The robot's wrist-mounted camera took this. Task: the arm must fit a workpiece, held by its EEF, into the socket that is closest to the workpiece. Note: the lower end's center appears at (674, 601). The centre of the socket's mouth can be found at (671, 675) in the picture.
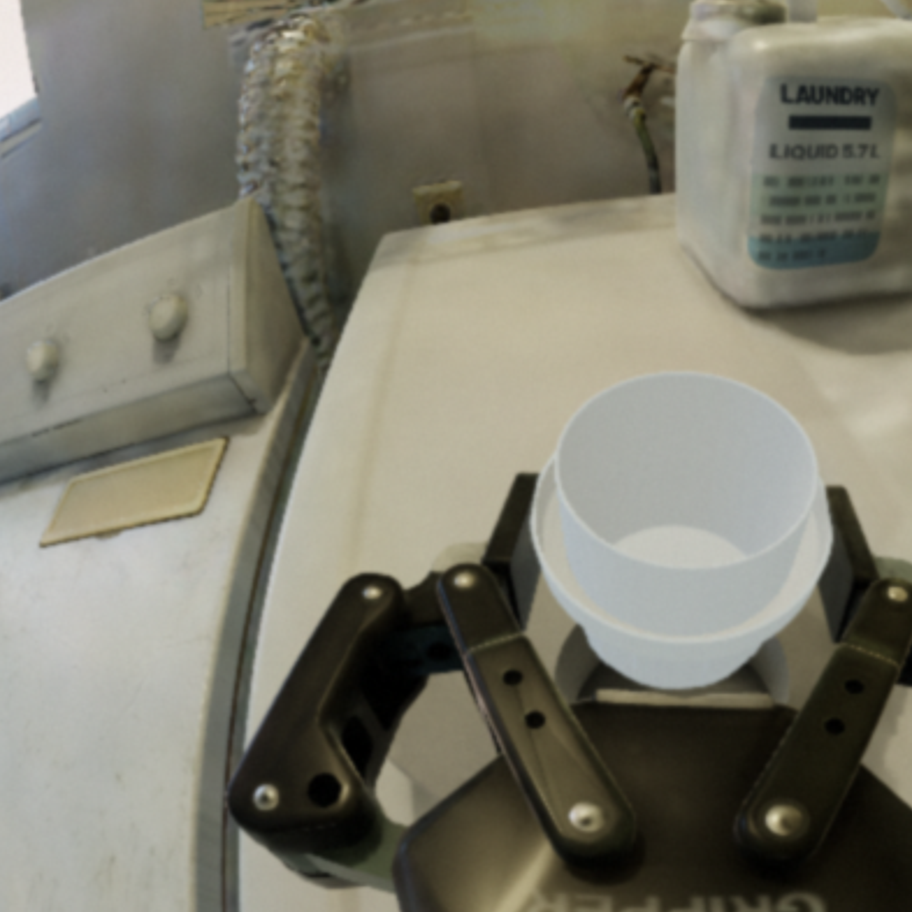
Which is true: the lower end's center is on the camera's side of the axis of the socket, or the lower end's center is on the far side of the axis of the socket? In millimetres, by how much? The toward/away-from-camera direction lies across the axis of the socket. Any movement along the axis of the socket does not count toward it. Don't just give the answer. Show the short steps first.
Lower end at (674, 601), socket at (671, 675)
Gap along the axis ≈ 4.8 mm
Pushed straight in, it lands at (675, 609)
Its miss has a component of 65.8 px away from the camera
Scale that way ≈ 2.88 px/mm
Offset = 65.8 / 2.88 = 22.8 mm
Final answer: Far side, 22.8 mm
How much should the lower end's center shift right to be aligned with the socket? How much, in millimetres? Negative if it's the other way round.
-2.0
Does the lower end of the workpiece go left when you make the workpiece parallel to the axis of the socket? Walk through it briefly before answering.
Lower end at (674, 601)
50 mm back along its center line: (683, 498)
If it were straight, that would be at (670, 485)
The difference has a component of 12.4 px right
At about 4.21 px/mm, that's 12.4 / 4.21 = 2.9 mm
Its back end leans asin(2.9 / 50) = 3° that way, so its lower end points left
Final answer: No
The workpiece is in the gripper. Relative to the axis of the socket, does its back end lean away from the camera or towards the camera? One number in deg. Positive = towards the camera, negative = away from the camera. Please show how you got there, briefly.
If it were straight, the workpiece would be seen about 34° from end-on
It's seen about 29° from end-on
Its back end leans 34 - 29 = 5° towards the camera, so its lower end points away from the camera
Final answer: 5
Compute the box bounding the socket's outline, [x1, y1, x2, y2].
[554, 581, 788, 787]
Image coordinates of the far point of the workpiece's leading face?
(671, 524)
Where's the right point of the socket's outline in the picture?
(788, 668)
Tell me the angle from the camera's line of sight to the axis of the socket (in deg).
27°
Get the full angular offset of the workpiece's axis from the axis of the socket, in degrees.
6°
